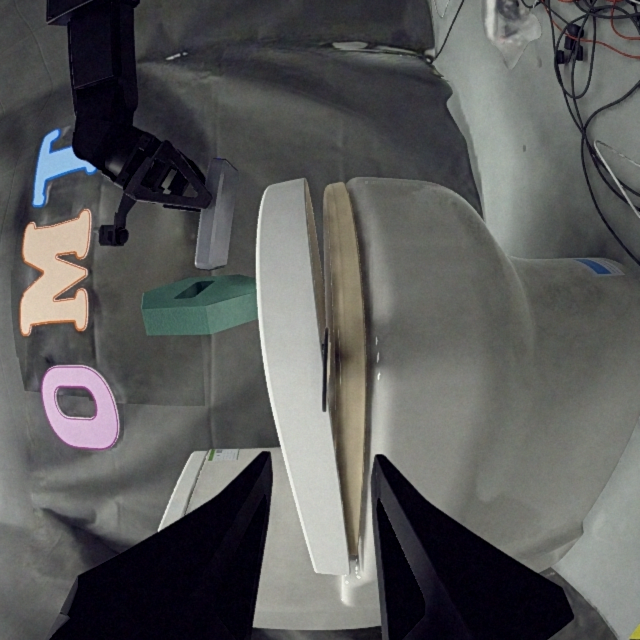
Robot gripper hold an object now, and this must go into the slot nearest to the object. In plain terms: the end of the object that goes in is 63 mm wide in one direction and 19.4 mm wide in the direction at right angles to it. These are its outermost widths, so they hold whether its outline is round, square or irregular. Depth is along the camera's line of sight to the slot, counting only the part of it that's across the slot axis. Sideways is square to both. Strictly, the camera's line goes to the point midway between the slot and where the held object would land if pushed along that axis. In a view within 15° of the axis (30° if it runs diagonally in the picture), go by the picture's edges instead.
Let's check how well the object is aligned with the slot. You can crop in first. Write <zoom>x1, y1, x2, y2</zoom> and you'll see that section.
<zoom>110, 130, 320, 340</zoom>
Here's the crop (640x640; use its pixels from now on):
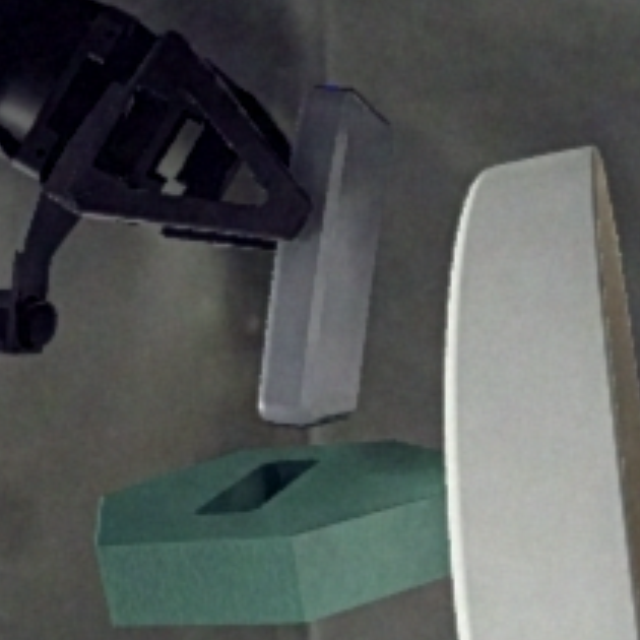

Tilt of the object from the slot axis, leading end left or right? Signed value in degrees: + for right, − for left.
-13

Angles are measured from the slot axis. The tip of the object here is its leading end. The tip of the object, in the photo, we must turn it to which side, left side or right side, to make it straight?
right

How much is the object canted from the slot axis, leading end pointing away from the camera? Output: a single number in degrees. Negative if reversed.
-4

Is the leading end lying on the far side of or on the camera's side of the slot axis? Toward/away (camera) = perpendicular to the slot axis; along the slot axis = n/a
far side

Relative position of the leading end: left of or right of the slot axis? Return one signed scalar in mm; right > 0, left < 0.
21
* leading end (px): (309, 421)
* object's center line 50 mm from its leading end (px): (325, 285)
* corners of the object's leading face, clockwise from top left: (263, 424), (312, 415), (349, 419), (304, 429)
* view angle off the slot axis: 77°
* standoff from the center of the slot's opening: 16 mm
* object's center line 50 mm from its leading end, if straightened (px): (294, 285)
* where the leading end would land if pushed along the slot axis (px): (314, 465)
